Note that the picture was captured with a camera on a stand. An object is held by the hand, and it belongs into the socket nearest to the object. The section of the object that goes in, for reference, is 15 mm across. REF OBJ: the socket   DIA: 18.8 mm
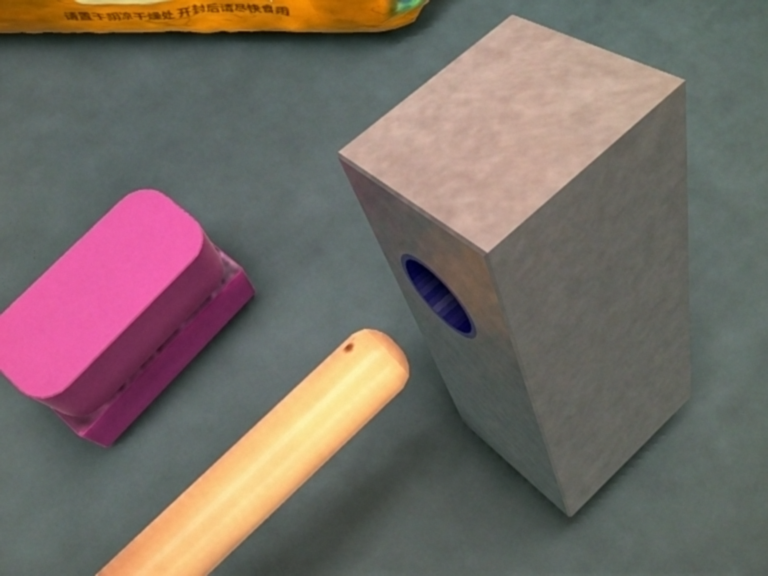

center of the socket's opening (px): x=437, y=296
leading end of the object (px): x=395, y=344
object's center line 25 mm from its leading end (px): x=305, y=429
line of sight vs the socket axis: 75°
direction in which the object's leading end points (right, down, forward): [0.73, -0.68, 0.09]
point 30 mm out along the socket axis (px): x=321, y=398
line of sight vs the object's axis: 87°
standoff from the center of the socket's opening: 11 mm
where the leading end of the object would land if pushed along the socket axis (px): x=434, y=309
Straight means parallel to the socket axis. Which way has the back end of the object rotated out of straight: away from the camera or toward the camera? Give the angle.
Away from the camera, 7°
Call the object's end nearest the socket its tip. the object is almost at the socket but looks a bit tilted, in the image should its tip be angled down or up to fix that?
its tip should be angled down.
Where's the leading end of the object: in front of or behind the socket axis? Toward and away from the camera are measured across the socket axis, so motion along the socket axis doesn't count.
behind
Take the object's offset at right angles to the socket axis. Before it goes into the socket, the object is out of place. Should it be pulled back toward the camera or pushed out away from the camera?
Pulled back
